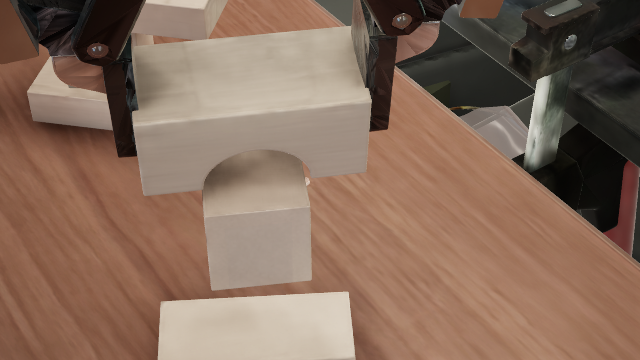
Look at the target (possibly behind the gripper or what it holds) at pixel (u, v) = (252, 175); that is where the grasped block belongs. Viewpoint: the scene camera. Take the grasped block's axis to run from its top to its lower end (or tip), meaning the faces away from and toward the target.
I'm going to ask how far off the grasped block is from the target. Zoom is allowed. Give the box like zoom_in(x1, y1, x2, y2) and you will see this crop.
zoom_in(50, 0, 410, 360)
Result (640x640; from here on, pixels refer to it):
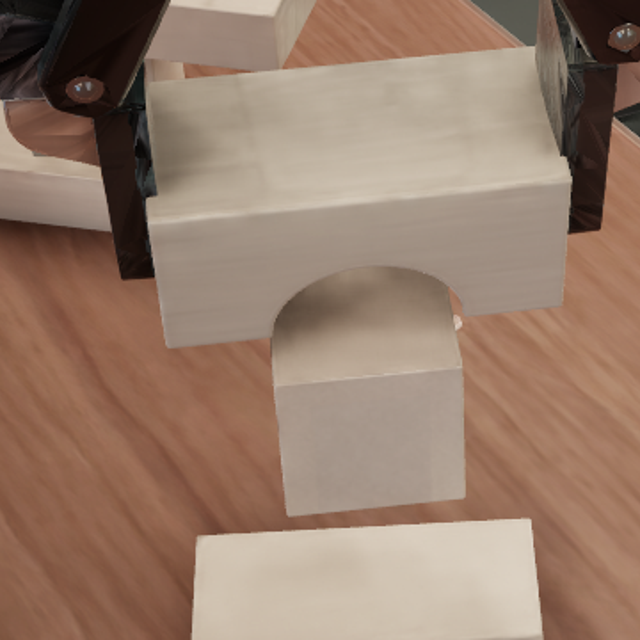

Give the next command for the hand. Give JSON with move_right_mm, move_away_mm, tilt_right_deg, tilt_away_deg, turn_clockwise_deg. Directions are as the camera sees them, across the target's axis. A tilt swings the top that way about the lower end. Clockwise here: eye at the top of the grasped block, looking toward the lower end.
{"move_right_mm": 0.1, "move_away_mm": -4.8, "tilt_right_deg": -1, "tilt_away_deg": 9, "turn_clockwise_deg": 1}

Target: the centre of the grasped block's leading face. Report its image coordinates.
(356, 259)

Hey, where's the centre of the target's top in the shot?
(360, 312)

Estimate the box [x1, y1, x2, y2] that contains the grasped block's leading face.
[154, 174, 564, 351]

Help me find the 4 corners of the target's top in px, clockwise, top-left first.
(260, 260), (441, 243), (465, 367), (271, 385)

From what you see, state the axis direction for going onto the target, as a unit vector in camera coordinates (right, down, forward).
[0.01, 0.76, 0.65]

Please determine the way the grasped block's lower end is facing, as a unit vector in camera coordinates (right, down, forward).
[-0.02, 0.65, 0.76]

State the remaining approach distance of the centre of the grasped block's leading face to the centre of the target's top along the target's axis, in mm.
7 mm

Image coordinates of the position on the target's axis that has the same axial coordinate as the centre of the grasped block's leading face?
(357, 279)

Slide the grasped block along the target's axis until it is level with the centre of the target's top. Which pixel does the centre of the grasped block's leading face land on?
(358, 292)
